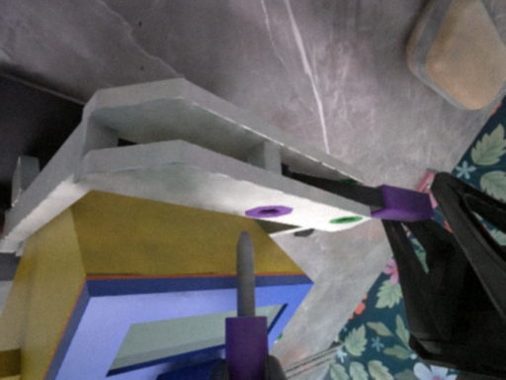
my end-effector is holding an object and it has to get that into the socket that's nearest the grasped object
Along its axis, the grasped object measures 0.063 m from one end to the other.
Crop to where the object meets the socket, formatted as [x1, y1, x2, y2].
[170, 180, 320, 330]
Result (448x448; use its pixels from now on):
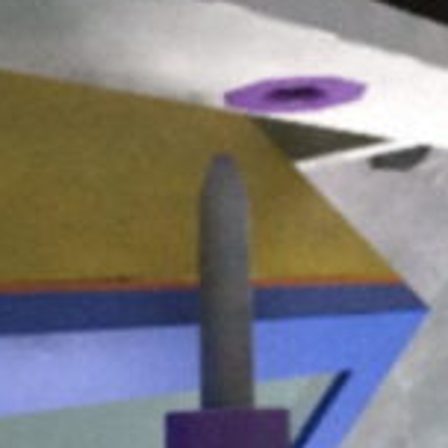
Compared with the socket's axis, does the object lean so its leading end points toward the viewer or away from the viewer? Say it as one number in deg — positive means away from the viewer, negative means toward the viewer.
6
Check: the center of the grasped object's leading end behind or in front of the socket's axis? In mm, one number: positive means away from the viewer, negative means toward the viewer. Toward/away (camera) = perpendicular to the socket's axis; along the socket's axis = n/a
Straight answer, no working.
2
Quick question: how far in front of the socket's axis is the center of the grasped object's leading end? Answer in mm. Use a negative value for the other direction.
-2
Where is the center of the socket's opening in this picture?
(294, 96)
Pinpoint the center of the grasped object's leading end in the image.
(222, 154)
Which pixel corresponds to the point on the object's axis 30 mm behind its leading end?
(228, 428)
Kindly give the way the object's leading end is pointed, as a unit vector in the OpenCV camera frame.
[-0.03, -0.91, 0.41]
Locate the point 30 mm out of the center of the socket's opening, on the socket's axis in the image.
(315, 362)
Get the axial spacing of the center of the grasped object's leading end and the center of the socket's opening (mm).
6 mm
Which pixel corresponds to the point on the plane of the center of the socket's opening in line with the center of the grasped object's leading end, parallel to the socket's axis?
(219, 104)
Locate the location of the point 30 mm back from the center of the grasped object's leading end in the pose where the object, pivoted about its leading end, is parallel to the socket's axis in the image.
(236, 426)
